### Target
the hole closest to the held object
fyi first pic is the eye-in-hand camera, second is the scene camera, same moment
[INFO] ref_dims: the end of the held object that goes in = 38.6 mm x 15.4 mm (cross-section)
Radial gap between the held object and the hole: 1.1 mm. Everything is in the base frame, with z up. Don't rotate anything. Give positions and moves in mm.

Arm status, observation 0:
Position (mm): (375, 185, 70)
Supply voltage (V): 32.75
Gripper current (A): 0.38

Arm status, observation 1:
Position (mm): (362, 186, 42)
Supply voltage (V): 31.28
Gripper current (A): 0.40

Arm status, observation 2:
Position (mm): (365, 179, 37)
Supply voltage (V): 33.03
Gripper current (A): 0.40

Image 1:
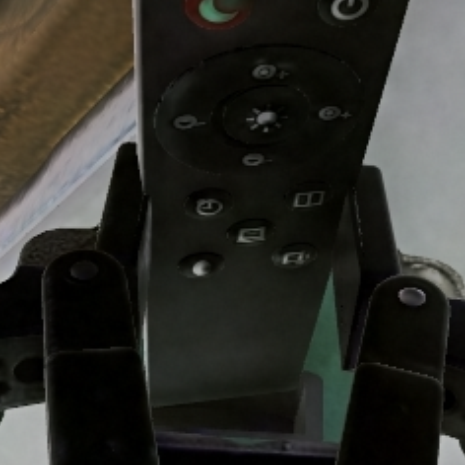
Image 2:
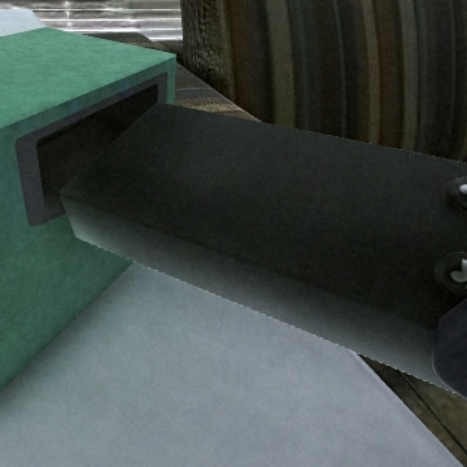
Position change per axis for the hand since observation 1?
(3, -7, -5)
